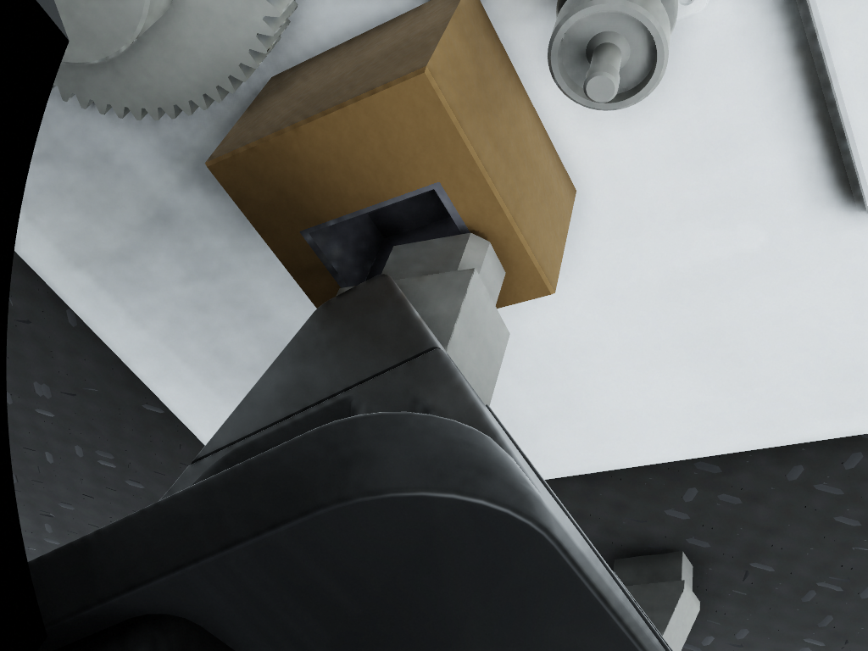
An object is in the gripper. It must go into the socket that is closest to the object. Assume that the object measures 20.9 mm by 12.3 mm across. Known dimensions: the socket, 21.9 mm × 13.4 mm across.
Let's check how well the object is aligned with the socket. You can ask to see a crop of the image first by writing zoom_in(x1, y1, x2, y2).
zoom_in(230, 0, 750, 520)
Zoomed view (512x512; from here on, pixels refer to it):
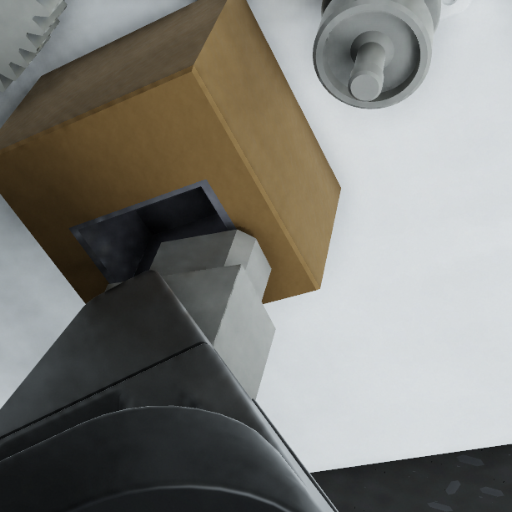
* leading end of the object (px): (209, 256)
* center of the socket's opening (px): (160, 244)
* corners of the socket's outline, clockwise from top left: (77, 229), (201, 186), (245, 258), (125, 294)
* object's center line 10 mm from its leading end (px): (191, 306)
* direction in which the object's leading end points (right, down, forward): [0.27, -0.72, 0.64]
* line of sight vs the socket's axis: 41.7 deg

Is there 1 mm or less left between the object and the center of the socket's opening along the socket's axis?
yes
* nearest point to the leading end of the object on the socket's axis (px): (158, 248)
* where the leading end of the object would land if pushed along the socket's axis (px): (211, 252)

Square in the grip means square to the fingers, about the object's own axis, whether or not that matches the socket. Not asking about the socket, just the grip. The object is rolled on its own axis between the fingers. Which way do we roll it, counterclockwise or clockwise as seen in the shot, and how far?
Counterclockwise, 6.1°

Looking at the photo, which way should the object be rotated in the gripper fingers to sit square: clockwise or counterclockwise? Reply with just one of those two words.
counterclockwise

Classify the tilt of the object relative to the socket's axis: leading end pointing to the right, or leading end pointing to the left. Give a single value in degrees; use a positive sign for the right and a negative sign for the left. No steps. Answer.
+0.5

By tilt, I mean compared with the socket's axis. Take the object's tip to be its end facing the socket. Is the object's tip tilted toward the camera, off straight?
Yes.

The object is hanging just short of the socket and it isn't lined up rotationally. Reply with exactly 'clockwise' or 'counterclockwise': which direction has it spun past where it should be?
clockwise

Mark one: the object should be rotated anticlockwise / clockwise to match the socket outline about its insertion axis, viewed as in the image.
anticlockwise
